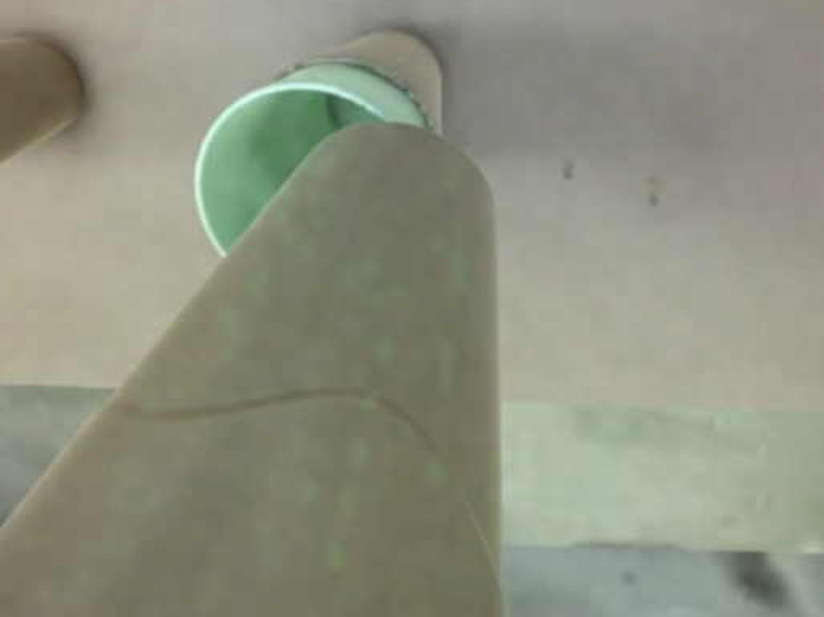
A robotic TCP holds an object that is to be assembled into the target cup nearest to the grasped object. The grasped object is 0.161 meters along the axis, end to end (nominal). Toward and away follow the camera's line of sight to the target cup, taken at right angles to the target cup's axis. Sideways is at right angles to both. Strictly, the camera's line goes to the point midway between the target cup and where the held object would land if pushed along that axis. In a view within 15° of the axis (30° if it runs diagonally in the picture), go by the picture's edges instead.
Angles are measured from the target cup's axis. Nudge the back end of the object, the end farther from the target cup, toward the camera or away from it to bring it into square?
Toward the camera

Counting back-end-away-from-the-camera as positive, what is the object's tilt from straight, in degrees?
11 degrees

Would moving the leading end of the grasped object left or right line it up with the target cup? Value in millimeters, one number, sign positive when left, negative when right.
+28.1

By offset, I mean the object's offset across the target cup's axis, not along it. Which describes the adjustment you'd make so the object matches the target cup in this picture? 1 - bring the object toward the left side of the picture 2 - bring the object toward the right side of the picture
1

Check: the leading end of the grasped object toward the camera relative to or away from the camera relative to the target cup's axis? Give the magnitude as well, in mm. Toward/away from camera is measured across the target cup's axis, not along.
toward, 23.8 mm

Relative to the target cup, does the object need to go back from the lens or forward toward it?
Back from the lens, 23.8 mm.

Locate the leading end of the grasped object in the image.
(395, 210)

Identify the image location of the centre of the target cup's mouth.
(308, 200)

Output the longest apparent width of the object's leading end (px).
202 px

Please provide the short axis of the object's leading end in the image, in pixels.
165 px

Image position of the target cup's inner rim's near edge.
(357, 103)

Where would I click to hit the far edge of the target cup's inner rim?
(265, 286)

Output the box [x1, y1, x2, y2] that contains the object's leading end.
[297, 119, 496, 288]

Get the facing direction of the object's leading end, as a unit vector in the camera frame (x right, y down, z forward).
[0.17, -0.48, 0.86]

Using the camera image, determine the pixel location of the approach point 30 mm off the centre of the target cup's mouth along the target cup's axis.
(284, 235)

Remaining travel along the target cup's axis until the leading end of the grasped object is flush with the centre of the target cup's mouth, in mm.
23.9 mm

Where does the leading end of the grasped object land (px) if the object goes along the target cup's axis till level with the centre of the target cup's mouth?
(404, 183)

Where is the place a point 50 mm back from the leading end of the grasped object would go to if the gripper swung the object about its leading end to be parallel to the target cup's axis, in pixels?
(367, 288)

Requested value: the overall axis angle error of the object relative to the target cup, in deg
11°
